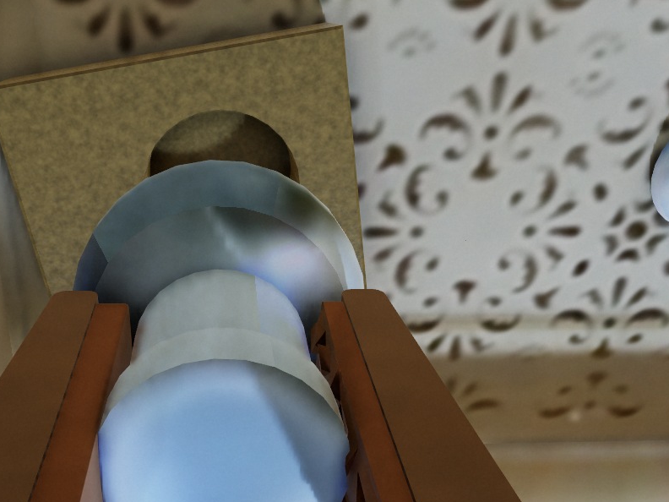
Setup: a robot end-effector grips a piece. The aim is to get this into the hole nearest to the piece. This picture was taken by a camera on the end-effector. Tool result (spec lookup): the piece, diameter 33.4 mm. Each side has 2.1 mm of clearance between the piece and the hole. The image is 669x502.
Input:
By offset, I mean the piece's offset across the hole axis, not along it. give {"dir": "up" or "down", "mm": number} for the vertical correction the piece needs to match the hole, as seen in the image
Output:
{"dir": "down", "mm": 8}

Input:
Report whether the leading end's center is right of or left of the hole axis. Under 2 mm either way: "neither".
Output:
neither

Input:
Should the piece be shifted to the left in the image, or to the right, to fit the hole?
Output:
It should be shifted to the right.

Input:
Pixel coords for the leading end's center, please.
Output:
(220, 300)

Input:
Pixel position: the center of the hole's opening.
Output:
(221, 191)

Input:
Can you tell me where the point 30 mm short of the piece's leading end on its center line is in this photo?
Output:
(222, 449)

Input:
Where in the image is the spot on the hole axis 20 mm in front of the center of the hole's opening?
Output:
(223, 215)

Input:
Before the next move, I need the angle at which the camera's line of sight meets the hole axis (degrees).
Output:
14.6°

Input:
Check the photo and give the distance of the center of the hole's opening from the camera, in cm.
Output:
16.1 cm

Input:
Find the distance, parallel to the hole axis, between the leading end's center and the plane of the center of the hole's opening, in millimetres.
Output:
Unclear when looking along the axis: probably 69 to 87 mm. A look from the side would help.

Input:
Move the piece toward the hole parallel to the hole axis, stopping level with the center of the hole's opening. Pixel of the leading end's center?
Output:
(215, 155)

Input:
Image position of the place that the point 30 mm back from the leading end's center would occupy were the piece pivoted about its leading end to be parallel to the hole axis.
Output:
(225, 453)

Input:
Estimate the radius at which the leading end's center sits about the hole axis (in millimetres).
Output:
9 mm
